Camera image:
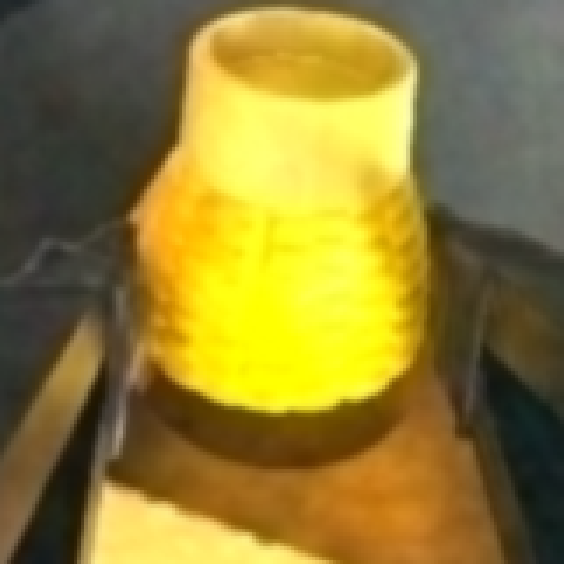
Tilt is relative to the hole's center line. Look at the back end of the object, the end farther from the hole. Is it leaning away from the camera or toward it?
Away
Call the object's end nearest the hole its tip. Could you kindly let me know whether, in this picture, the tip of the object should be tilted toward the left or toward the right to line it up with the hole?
The tip should be tilted toward the left.
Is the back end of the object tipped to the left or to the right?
left
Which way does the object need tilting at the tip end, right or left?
Left
